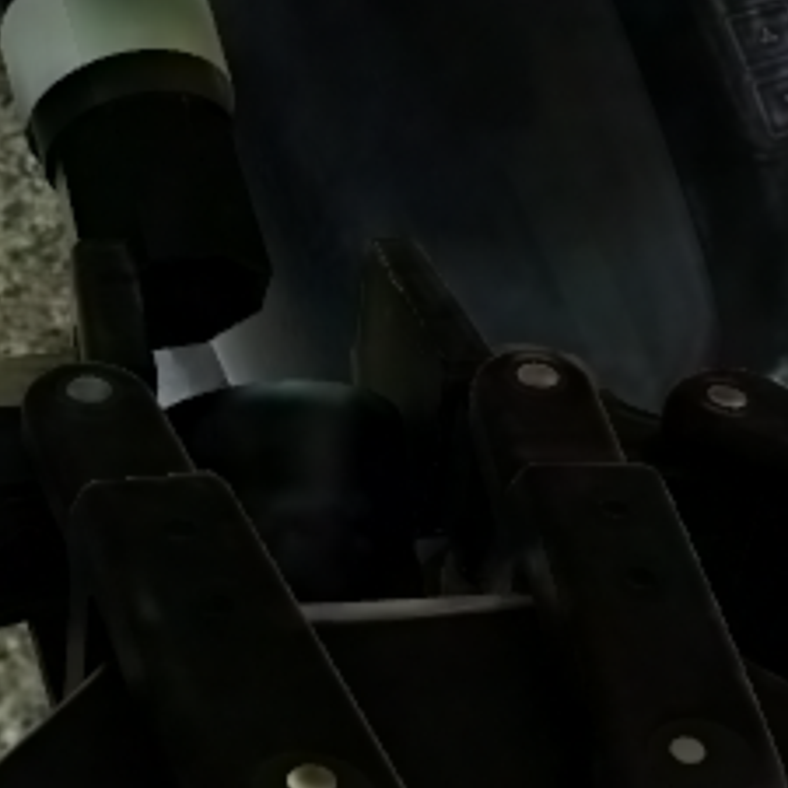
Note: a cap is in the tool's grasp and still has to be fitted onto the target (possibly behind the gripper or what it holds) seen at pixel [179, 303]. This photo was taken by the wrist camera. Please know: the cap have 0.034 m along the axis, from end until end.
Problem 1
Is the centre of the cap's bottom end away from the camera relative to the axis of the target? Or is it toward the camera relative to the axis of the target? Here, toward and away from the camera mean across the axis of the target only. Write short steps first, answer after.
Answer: Leading end at (267, 439), target at (179, 303)
Gap along the axis ≈ 27.0 mm
Pushed straight on, it lands at (213, 242)
Its miss has a component of 50.5 px toward the camera
Scale that way ≈ 3.95 px/mm
Offset = 50.5 / 3.95 = 12.8 mm
=> toward
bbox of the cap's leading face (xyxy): [131, 379, 402, 489]
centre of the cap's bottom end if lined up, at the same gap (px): (226, 491)
